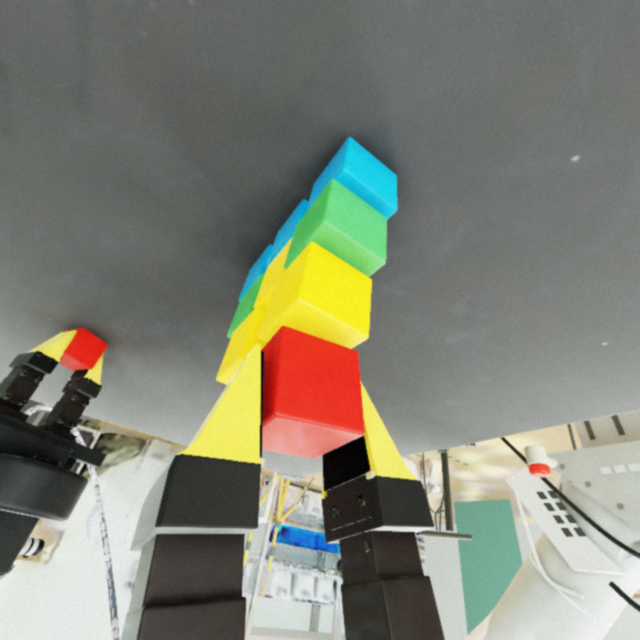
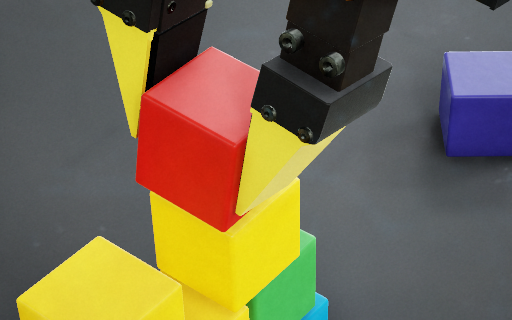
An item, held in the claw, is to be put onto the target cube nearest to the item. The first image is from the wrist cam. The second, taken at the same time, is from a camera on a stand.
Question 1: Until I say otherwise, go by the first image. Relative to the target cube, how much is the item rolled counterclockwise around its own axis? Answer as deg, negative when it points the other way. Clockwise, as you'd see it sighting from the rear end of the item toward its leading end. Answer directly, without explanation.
4
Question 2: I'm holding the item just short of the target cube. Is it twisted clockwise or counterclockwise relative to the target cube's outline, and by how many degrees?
Counterclockwise, 4 degrees.
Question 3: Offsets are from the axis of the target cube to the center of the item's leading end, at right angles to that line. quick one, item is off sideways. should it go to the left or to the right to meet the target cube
to the right
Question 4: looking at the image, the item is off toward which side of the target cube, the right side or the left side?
the left side
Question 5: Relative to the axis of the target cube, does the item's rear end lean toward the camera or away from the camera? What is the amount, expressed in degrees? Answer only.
1° toward
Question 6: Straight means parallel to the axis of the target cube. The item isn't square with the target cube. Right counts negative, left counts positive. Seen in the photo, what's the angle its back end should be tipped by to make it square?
8°
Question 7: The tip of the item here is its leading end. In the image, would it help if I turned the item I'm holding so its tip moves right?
Yes
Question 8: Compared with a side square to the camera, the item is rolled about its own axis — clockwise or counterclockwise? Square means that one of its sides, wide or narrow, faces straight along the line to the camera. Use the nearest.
clockwise
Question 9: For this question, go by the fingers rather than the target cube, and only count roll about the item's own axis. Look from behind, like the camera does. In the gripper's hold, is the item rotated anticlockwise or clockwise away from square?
It's rotated anticlockwise by 2 degrees.
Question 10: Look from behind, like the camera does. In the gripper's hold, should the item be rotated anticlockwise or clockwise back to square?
It should be rotated clockwise by 2 degrees.
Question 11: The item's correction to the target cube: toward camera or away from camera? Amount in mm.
Toward camera, 5 mm.
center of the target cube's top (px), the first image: (310, 338)
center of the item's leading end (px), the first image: (301, 357)
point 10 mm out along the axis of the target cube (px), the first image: (306, 362)
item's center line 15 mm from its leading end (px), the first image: (299, 396)
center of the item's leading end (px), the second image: (212, 180)
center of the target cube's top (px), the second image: (224, 184)
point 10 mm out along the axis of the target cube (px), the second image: (223, 156)
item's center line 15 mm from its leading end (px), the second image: (217, 137)
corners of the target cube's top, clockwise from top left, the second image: (146, 191), (218, 135), (302, 177), (231, 238)
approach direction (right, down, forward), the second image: [0.02, 0.76, 0.64]
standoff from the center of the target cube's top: 5 mm
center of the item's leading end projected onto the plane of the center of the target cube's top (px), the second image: (213, 195)
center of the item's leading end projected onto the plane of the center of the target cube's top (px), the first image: (304, 345)
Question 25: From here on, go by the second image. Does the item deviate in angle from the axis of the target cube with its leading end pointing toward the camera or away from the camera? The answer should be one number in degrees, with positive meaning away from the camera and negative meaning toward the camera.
1
